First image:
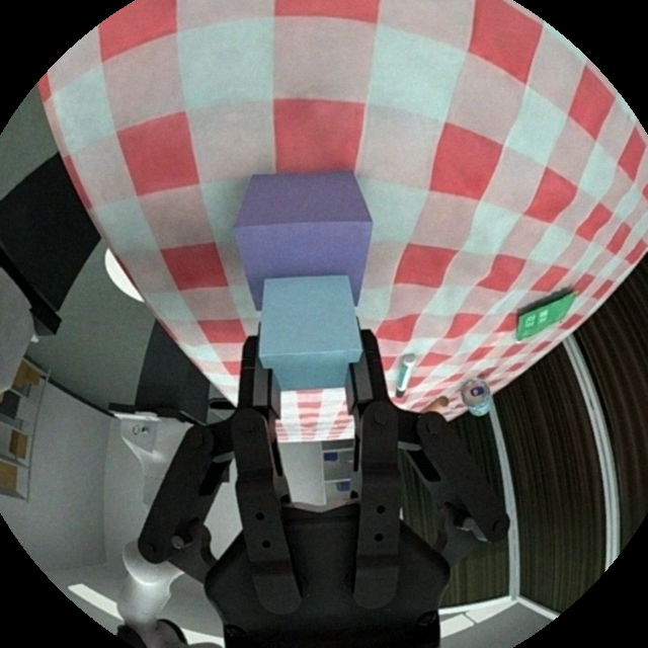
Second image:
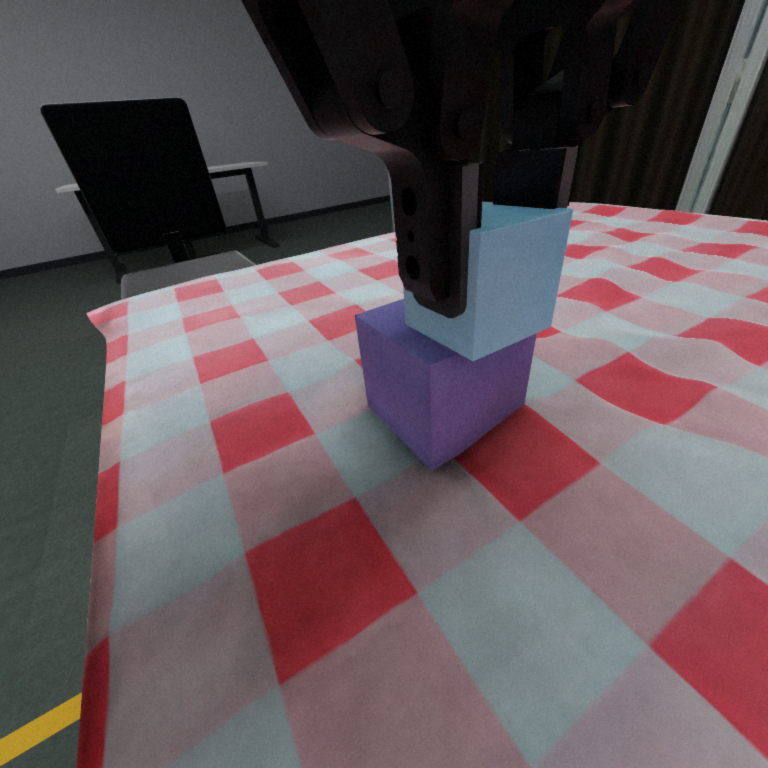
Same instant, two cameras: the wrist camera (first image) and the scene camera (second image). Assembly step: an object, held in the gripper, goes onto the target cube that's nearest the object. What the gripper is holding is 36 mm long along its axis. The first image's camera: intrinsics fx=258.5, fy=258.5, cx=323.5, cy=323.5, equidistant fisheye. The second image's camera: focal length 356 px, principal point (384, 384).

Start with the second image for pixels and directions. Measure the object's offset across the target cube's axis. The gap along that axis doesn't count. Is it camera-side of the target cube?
Yes.
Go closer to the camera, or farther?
Farther.
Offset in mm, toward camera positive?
13 mm
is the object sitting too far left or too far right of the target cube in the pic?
too far right
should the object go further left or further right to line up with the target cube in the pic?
further left
